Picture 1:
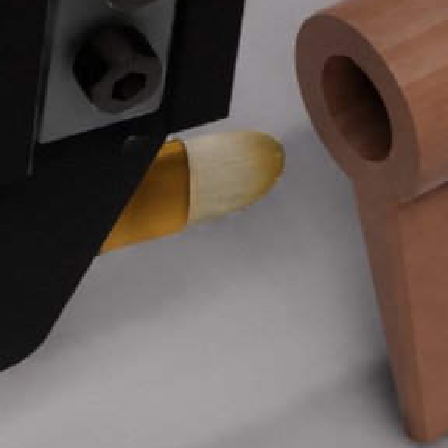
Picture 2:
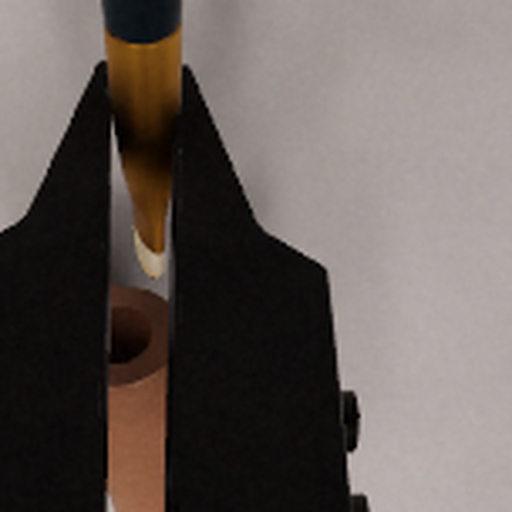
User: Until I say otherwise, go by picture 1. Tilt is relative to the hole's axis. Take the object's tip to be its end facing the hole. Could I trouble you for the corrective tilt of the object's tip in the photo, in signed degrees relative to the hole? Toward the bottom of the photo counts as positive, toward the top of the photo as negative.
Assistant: -10.5°
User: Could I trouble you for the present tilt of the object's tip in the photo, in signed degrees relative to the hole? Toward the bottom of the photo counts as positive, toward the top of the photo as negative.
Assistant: +10.5°
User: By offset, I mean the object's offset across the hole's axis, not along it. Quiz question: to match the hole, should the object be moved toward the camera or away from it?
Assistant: Toward it
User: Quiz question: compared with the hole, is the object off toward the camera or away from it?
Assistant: Away from it
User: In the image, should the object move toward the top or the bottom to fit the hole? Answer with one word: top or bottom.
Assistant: top
